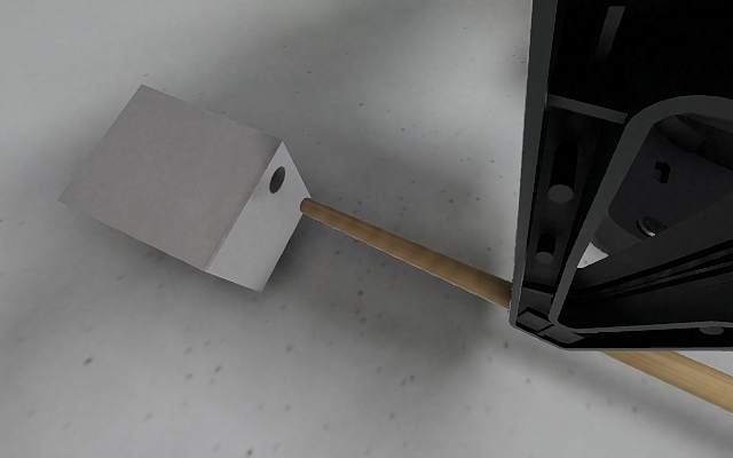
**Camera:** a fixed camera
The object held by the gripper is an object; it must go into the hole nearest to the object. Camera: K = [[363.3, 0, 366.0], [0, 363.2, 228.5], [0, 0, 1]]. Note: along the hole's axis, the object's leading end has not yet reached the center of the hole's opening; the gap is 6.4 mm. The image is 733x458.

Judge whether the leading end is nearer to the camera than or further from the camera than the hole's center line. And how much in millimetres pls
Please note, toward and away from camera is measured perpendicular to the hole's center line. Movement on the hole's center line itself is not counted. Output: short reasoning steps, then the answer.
Leading end at (302, 203), hole at (277, 180)
Gap along the axis ≈ 6.4 mm
Pushed straight in, it lands at (280, 194)
Its miss has a component of 7.8 px further from the camera
Scale that way ≈ 1.69 px/mm
Offset = 7.8 / 1.69 = 4.6 mm
So: further, 4.6 mm
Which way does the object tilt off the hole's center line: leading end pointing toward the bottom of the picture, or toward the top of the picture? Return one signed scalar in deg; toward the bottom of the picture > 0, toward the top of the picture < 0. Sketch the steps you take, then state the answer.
Leading end at (302, 203)
50 mm back along its center line: (492, 288)
If it were straight, that would be at (493, 285)
The difference has a component of 3.3 px toward the bottom of the picture
At about 4.35 px/mm, that's 3.3 / 4.35 = 0.8 mm
Its back end leans asin(0.8 / 50) = 1° that way, so its leading end points toward the top of the picture
So: -1
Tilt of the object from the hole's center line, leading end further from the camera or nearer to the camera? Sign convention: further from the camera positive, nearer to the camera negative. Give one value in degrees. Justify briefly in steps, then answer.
Leading end at (302, 203)
50 mm back along its center line: (492, 288)
If it were straight, that would be at (493, 285)
The difference has a component of 0.4 px nearer to the camera
At about 0.98 px/mm, that's 0.4 / 0.98 = 0.4 mm
Its back end leans asin(0.4 / 50) = 0° that way
So: 0
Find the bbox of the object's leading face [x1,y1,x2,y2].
[297, 196, 306, 211]
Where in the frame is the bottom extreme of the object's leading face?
(298, 211)
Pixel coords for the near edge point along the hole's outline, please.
(271, 177)
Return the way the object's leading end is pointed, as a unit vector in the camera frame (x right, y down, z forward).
[-0.90, -0.40, 0.16]
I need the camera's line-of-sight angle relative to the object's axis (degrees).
70°
